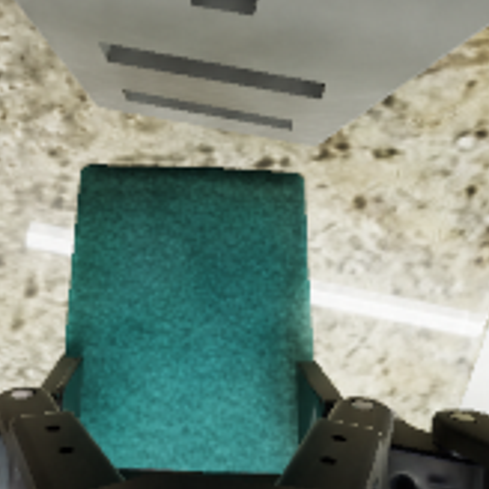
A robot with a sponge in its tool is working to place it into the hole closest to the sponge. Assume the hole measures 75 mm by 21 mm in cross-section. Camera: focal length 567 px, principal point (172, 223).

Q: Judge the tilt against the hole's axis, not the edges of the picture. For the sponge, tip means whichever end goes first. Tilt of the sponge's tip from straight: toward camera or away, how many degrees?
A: Away, 15°
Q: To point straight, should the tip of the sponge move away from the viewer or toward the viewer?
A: toward
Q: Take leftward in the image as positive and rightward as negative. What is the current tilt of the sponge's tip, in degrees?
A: 9°
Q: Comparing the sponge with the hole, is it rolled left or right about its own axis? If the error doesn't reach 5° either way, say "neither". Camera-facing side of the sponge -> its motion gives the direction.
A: neither
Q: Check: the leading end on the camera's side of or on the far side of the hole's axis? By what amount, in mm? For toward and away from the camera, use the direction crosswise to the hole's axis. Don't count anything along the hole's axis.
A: Unclear from this view: probably between 4.0 mm to the camera's side and 11.0 mm to the far side. A closer look or another angle would help.
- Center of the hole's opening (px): (214, 72)
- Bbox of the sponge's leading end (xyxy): [83, 161, 298, 186]
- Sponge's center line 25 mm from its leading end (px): (193, 249)
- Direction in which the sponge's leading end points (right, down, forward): [0.02, -0.96, 0.26]
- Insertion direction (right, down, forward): [0.19, -0.98, 0.01]
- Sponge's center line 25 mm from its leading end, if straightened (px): (180, 250)
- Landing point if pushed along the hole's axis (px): (214, 72)
